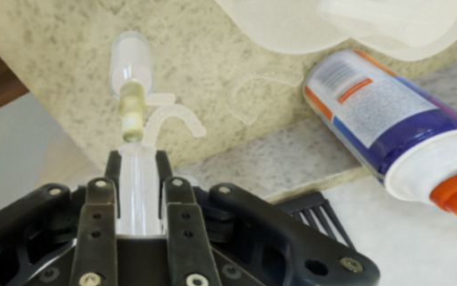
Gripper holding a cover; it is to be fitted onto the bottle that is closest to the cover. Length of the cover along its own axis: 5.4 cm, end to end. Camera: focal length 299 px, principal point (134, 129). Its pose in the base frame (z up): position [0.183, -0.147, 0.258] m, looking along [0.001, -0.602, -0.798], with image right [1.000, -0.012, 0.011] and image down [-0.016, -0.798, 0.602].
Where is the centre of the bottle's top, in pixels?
(132, 136)
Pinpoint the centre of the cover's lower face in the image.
(137, 149)
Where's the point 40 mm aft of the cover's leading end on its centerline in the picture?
(138, 223)
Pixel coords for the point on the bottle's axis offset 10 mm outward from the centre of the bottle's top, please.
(132, 148)
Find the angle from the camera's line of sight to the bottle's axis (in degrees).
38°
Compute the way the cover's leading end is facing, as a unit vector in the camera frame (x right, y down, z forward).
[-0.01, -0.88, 0.47]
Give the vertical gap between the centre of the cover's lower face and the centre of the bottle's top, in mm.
5.1 mm
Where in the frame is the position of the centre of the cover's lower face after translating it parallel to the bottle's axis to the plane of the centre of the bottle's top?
(137, 143)
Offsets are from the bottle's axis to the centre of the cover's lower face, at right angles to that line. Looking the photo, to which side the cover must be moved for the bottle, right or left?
Left
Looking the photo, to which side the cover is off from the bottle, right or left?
Right
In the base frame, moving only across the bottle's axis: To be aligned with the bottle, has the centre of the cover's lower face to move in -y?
no
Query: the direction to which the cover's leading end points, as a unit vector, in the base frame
[0.00, 0.42, -0.91]
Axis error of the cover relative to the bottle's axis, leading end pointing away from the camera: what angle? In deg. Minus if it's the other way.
-25
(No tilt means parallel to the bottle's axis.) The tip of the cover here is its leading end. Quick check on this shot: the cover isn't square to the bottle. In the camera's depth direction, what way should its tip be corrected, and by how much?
Away from the camera, 25°
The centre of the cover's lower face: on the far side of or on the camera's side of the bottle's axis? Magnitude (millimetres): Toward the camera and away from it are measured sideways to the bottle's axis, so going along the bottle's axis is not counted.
far side, 5.4 mm
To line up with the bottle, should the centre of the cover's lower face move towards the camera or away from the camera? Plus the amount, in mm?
towards, 5.4 mm
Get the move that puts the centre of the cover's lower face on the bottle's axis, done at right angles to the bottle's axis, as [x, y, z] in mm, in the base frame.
[-2.3, 5.4, 0.0]
